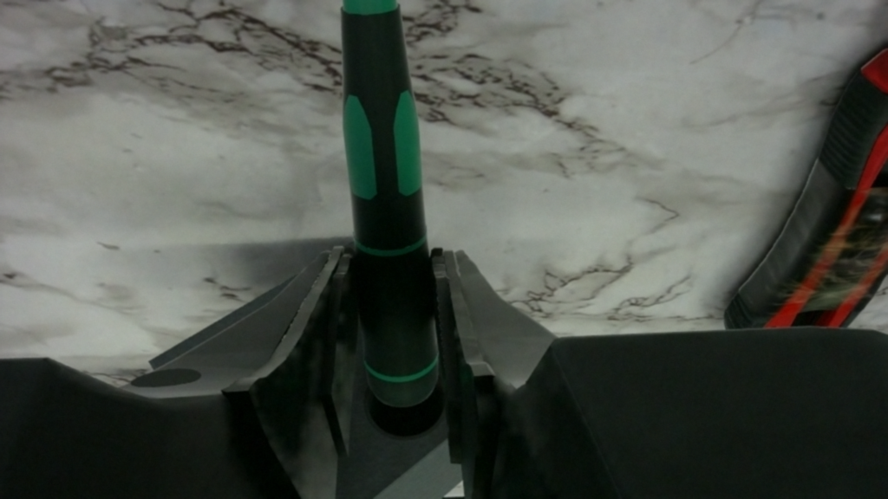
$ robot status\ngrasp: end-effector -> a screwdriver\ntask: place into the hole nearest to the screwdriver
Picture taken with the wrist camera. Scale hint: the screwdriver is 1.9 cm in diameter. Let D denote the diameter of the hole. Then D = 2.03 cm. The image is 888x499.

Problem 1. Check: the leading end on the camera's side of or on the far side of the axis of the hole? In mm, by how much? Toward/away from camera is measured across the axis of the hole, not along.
far side, 3 mm
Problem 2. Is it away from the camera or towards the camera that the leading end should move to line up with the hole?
towards
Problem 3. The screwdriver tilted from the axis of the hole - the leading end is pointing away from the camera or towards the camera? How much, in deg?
towards, 14°
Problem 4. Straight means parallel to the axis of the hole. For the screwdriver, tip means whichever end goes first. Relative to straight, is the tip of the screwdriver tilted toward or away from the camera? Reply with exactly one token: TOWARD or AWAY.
TOWARD
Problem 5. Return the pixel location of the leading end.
(403, 385)
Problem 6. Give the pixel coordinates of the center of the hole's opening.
(406, 399)
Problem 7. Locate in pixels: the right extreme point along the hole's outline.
(444, 395)
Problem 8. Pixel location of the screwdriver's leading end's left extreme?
(371, 388)
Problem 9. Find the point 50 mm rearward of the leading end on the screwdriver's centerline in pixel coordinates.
(389, 227)
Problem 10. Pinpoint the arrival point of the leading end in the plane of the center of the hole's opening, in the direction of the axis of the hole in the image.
(404, 389)
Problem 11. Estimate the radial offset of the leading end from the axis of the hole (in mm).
3 mm
